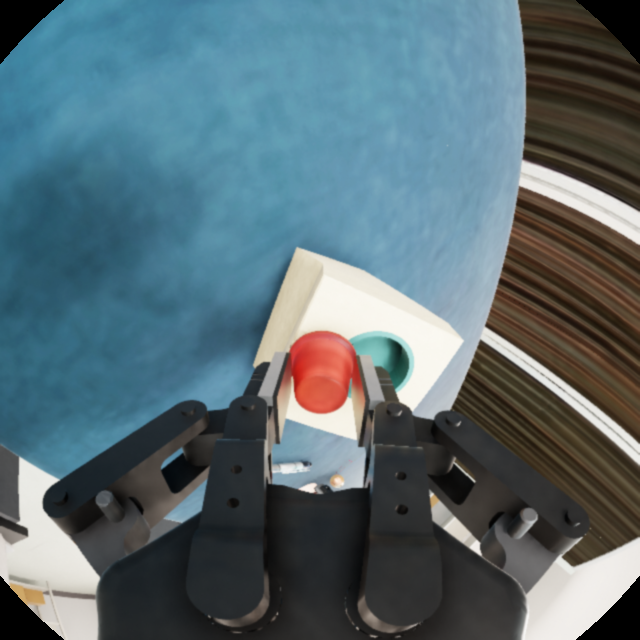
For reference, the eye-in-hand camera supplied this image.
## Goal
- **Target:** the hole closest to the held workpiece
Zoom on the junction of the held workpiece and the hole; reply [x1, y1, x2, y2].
[180, 230, 480, 530]
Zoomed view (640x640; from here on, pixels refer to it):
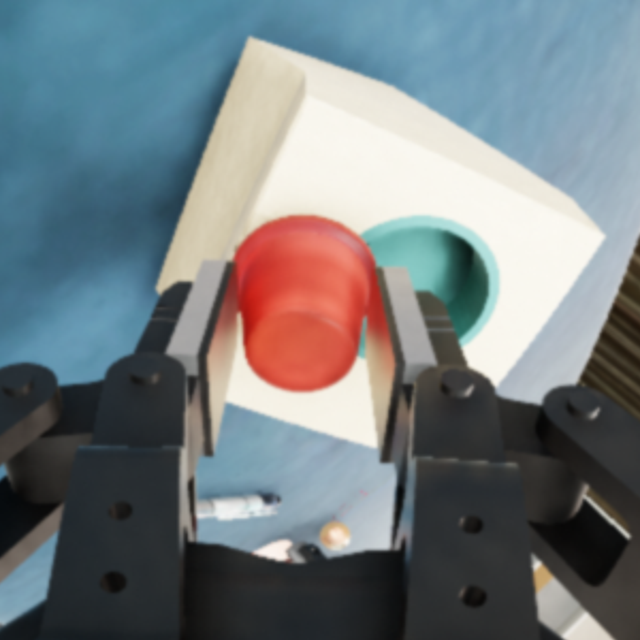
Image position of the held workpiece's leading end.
(303, 280)
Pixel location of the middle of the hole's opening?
(412, 297)
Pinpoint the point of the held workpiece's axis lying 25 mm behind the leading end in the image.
(300, 351)
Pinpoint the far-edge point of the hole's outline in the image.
(417, 357)
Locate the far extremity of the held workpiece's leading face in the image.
(315, 337)
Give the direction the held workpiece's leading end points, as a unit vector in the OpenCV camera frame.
[0.03, -0.42, 0.91]
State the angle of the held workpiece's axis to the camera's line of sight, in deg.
33°
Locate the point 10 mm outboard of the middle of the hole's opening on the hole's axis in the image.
(419, 321)
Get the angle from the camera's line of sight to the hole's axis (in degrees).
35°
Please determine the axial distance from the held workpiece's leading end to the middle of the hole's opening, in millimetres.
1.8 mm
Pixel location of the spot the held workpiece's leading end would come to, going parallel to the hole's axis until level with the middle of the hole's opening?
(303, 275)
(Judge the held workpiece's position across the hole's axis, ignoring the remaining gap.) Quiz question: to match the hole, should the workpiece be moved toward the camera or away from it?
Away from it
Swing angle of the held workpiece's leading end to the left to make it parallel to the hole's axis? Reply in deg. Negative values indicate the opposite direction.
1
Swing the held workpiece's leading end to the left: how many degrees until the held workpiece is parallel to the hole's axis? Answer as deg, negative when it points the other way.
1
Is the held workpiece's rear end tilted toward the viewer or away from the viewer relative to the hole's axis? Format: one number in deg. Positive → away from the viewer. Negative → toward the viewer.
1
